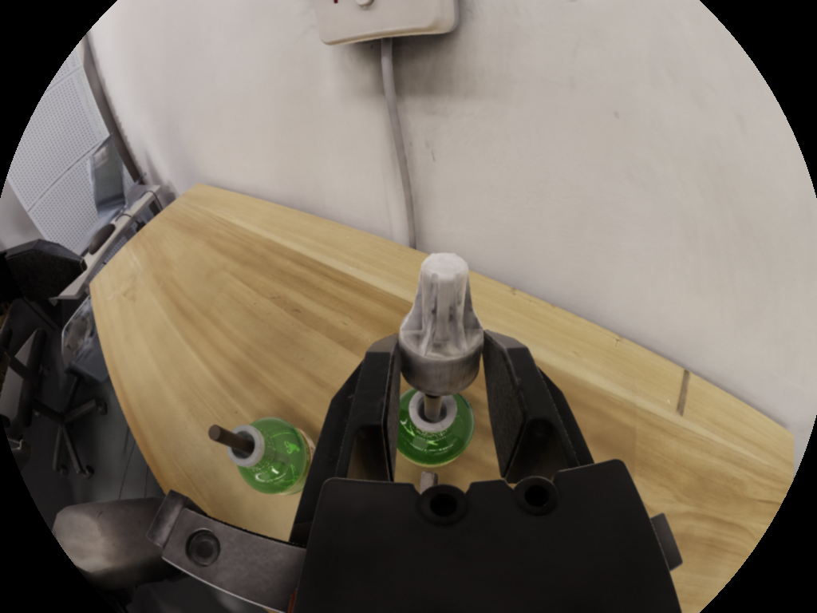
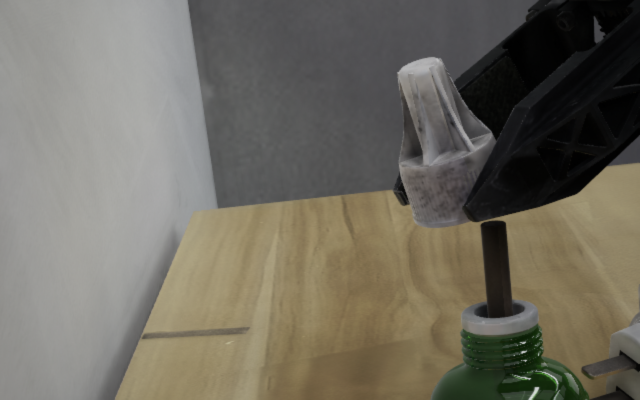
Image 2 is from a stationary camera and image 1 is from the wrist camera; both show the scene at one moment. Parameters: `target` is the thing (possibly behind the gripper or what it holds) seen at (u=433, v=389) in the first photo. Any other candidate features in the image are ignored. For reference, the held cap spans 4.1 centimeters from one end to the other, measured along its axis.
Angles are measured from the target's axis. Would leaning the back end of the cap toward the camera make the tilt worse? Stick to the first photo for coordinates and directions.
No
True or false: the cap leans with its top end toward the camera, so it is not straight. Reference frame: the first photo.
False
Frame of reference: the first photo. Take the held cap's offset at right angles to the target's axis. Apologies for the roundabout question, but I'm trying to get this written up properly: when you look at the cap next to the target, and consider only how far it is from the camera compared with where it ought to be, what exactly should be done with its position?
Move it closer to the camera
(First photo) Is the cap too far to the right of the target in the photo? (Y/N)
Y
